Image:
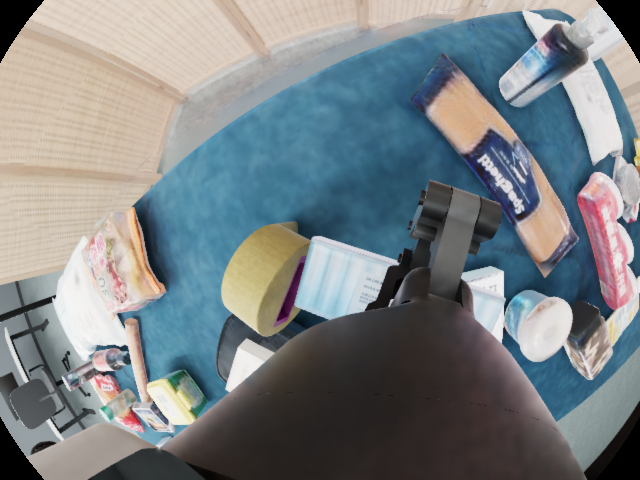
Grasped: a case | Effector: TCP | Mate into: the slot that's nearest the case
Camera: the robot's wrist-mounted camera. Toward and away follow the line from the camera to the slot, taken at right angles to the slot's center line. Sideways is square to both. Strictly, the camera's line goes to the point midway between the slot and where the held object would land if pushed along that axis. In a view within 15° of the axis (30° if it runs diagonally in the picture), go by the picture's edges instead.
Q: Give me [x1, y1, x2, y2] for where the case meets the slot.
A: [200, 110, 560, 470]
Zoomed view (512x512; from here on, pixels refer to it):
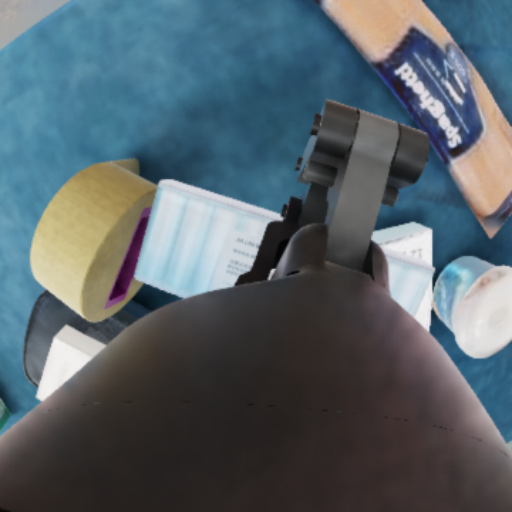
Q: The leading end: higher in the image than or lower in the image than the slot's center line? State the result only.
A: higher
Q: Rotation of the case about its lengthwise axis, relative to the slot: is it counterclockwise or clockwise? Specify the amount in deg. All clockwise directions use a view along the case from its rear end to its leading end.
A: counterclockwise, 1°
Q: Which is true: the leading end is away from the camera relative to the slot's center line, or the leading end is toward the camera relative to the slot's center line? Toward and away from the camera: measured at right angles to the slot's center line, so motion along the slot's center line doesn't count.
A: toward
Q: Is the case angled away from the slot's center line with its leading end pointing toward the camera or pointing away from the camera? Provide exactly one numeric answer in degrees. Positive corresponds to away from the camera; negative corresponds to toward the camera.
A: -3
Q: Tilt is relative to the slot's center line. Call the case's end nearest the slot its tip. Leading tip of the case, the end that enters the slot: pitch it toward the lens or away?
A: Away
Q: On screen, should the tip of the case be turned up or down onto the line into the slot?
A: up
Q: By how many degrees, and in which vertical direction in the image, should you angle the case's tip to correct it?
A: 9° up
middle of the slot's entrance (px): (132, 258)
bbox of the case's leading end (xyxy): [131, 178, 168, 278]
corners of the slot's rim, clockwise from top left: (141, 217), (158, 214), (125, 293), (108, 301)
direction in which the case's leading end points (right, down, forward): [-0.91, -0.30, 0.28]
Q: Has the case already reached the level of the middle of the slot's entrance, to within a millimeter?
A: no
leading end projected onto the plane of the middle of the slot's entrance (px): (130, 217)
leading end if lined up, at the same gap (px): (149, 268)
